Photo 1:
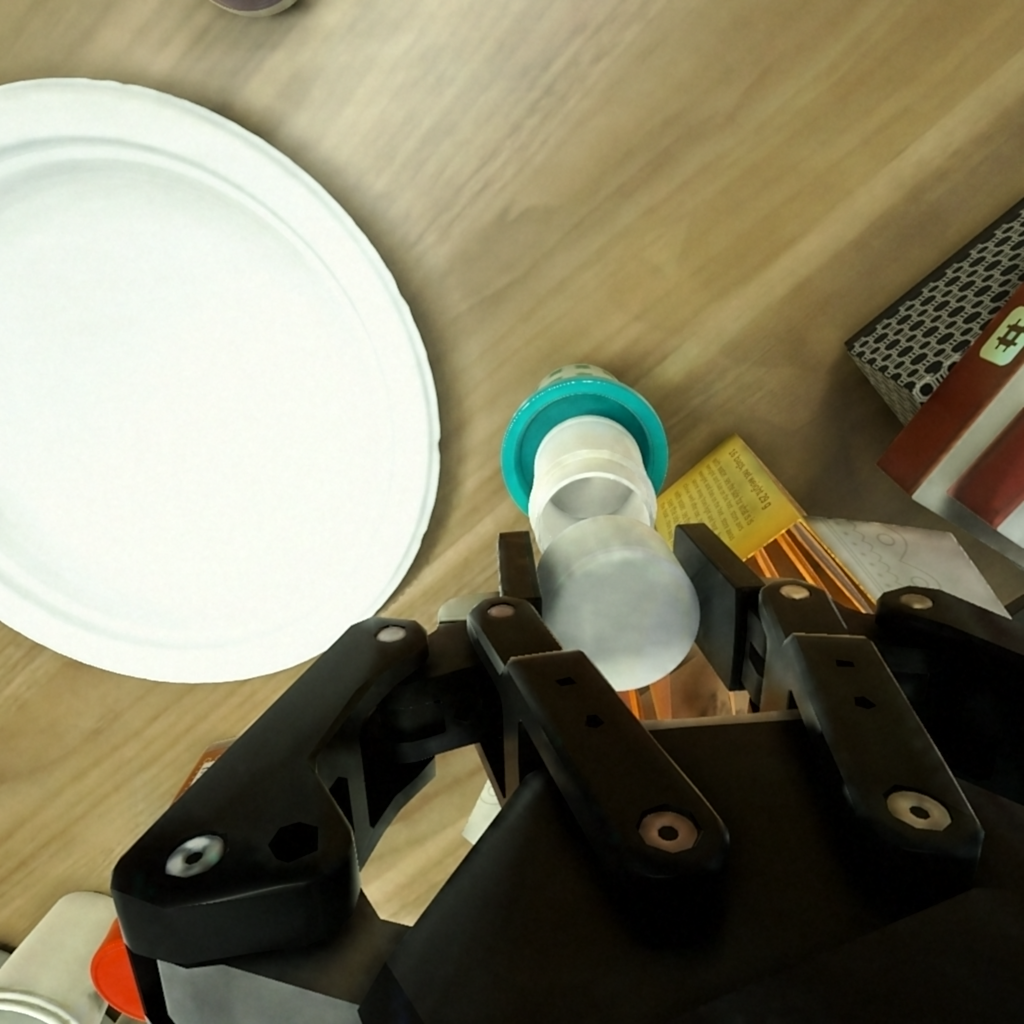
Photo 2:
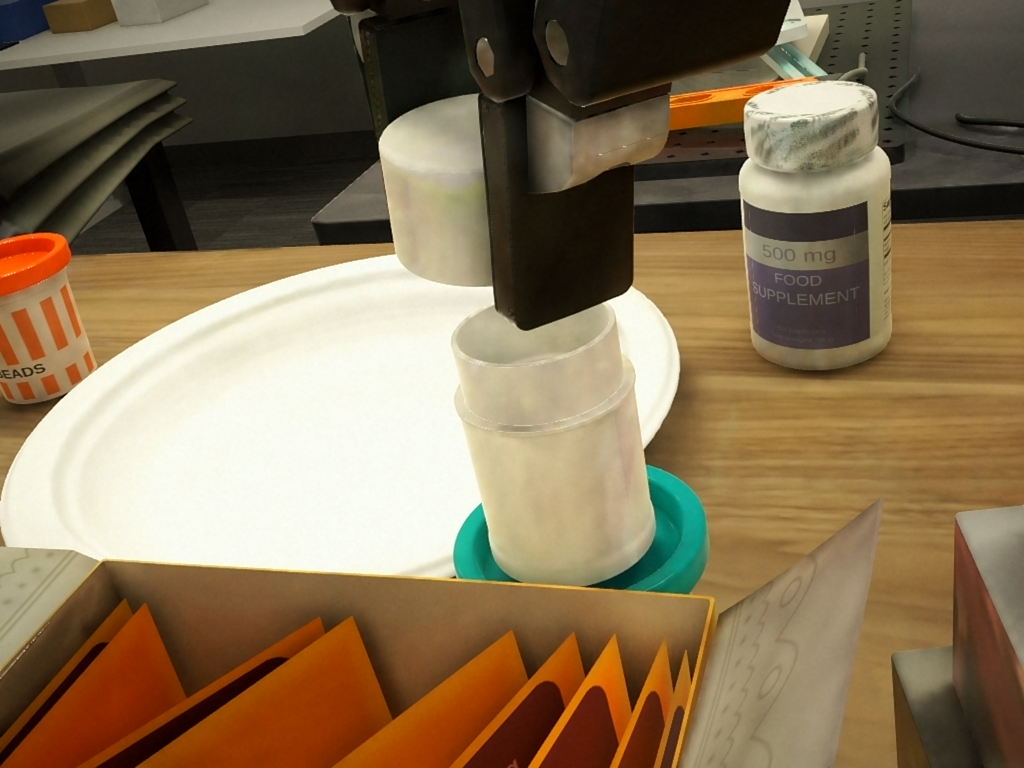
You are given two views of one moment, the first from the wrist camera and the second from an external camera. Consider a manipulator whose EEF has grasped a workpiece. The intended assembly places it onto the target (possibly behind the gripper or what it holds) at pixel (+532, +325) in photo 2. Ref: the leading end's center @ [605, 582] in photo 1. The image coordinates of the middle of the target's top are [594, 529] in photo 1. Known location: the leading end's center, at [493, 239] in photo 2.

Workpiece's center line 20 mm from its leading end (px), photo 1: [624, 625]
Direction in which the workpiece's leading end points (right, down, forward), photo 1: [-0.07, -0.35, 0.93]
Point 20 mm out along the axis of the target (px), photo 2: [512, 220]
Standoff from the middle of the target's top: 19 mm
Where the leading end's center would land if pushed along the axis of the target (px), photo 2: [512, 337]
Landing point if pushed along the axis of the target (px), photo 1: [600, 546]

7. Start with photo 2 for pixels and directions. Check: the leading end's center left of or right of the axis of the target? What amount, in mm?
Left, 4 mm

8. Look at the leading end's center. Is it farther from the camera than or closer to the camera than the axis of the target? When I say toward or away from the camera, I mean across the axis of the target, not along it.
Closer

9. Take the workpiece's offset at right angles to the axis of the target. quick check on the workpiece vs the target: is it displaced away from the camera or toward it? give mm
toward the camera, 3 mm

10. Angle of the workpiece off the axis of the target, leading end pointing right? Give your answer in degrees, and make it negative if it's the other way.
-5

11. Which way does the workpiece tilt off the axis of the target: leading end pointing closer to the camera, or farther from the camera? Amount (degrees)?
Farther, 6°

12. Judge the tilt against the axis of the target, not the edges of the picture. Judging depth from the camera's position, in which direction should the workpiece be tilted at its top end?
Away from the camera's position
